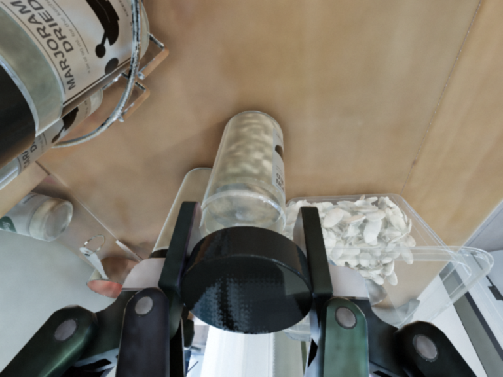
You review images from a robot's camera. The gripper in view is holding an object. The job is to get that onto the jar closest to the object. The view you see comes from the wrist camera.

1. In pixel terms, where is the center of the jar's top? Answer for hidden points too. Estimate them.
(239, 244)
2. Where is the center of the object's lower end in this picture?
(248, 270)
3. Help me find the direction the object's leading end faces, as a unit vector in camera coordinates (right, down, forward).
[0.06, -0.53, 0.84]
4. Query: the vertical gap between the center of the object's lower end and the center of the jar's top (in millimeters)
16 mm
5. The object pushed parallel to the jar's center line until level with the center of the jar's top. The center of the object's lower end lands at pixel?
(251, 235)
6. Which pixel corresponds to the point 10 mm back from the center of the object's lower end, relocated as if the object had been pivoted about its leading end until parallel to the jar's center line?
(245, 297)
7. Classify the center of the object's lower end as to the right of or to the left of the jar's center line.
Right
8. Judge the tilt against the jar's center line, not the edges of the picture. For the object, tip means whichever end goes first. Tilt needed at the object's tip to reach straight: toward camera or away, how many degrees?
Toward, 13°
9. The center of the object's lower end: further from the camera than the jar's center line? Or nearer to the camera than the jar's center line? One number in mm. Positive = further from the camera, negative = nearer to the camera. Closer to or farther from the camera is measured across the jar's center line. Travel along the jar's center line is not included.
-8
